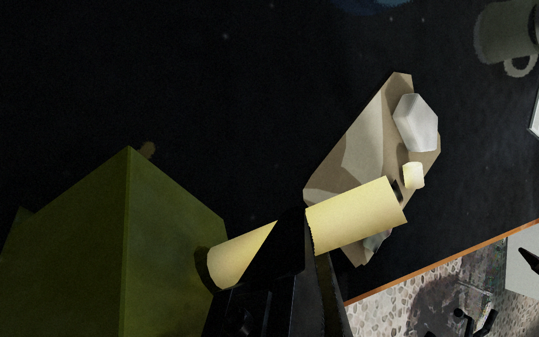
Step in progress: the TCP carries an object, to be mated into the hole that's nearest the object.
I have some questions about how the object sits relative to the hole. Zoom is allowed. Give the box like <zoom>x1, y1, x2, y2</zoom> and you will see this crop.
<zoom>140, 127, 350, 337</zoom>
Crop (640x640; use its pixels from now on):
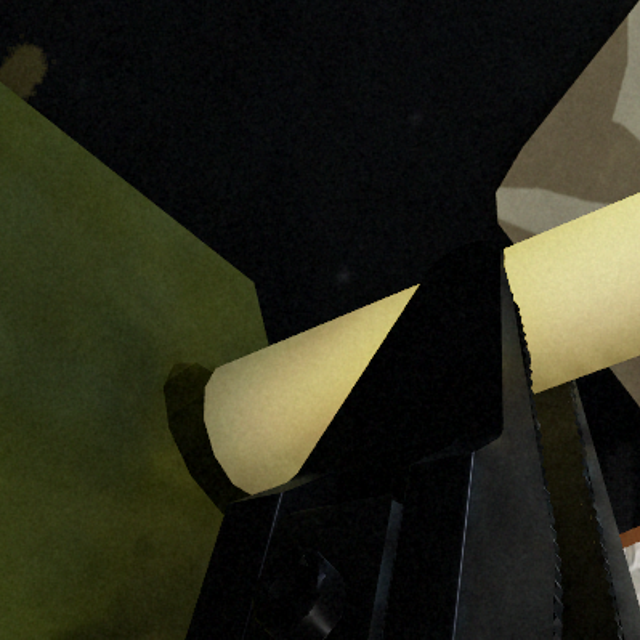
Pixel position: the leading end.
(243, 429)
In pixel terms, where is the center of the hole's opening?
(223, 442)
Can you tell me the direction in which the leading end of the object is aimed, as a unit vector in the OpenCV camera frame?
[-0.87, 0.41, 0.29]
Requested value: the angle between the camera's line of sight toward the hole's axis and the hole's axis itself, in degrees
64.5 degrees
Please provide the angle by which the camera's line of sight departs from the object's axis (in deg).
59.7 degrees
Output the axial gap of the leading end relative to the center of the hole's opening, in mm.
2.8 mm
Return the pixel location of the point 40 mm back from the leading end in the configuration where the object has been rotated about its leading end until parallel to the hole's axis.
(566, 226)
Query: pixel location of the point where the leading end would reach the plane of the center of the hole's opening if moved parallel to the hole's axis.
(222, 442)
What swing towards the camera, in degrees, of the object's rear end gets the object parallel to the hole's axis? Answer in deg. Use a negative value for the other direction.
-6.4
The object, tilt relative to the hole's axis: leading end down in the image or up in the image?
up
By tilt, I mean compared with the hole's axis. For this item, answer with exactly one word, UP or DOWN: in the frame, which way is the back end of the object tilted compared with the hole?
DOWN
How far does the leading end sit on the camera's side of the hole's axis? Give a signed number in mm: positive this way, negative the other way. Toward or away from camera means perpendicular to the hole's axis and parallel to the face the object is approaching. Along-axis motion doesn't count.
0.3
